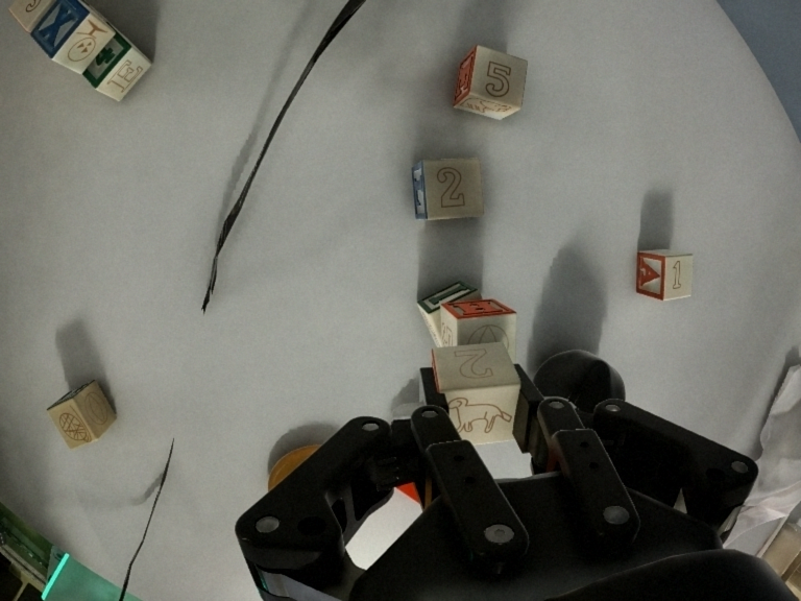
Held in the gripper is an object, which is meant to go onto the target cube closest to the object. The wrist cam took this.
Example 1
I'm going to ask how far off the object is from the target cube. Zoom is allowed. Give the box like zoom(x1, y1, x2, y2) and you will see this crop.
zoom(350, 240, 570, 460)
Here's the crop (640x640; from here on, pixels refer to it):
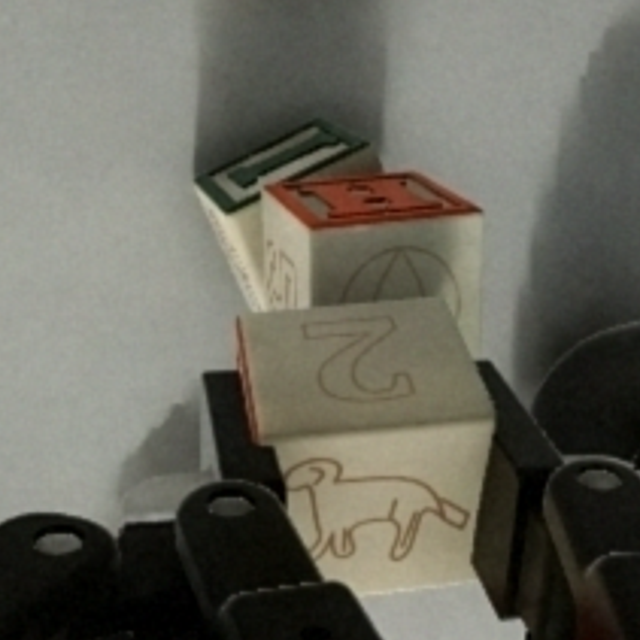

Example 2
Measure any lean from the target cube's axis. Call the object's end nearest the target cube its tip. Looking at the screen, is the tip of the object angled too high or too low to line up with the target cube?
Too high

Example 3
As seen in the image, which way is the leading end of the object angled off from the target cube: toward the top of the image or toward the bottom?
top

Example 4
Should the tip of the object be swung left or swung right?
It should be swung left.

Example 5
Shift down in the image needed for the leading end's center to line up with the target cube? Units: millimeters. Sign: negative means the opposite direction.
-8.0

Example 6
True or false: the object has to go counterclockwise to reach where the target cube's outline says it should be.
False.

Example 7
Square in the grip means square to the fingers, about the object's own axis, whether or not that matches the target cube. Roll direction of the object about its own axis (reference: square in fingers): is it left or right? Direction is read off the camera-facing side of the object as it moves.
Left

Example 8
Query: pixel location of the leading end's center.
[339, 386]

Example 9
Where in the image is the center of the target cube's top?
[400, 311]

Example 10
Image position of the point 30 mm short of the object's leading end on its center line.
[376, 514]

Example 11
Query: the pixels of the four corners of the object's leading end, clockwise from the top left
[233, 310], [445, 292], [434, 454], [239, 473]

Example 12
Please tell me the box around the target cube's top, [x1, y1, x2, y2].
[308, 207, 487, 414]

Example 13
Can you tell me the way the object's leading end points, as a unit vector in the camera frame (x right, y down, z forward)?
[-0.02, -0.40, 0.91]

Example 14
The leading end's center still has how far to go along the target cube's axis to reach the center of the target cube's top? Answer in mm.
8.9 mm

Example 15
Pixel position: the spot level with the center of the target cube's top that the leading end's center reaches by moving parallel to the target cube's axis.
[322, 365]
